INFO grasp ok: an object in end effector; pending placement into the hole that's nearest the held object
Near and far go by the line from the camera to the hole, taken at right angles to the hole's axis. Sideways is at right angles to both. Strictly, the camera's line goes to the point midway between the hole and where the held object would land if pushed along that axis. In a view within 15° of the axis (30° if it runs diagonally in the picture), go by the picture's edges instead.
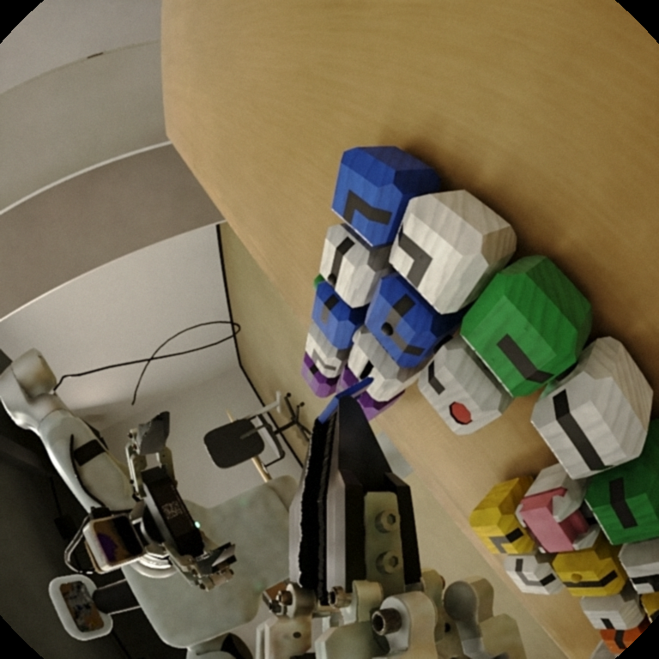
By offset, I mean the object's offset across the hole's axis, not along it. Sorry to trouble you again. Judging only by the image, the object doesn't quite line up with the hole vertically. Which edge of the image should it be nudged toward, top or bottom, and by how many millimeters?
Top, 5.7 mm

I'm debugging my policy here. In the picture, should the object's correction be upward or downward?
Upward

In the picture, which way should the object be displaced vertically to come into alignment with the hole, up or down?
Up

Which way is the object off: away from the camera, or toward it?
toward

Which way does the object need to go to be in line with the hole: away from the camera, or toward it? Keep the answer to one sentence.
It needs to go away from the camera.

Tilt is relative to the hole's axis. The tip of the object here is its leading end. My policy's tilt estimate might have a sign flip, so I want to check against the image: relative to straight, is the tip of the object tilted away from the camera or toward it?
The tip is tilted away from the camera.

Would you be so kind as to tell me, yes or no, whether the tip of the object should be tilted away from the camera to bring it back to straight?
No
